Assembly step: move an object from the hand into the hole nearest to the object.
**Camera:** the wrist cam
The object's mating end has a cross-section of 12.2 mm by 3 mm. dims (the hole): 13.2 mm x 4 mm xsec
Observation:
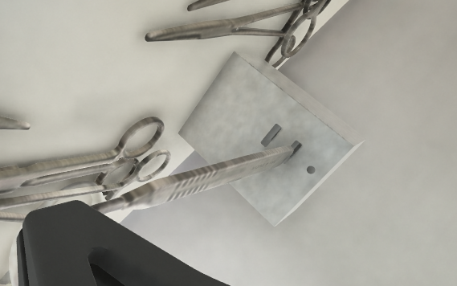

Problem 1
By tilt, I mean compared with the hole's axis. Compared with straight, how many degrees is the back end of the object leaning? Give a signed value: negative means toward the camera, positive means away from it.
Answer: +5°
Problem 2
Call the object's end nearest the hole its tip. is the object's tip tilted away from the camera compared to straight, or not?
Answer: no
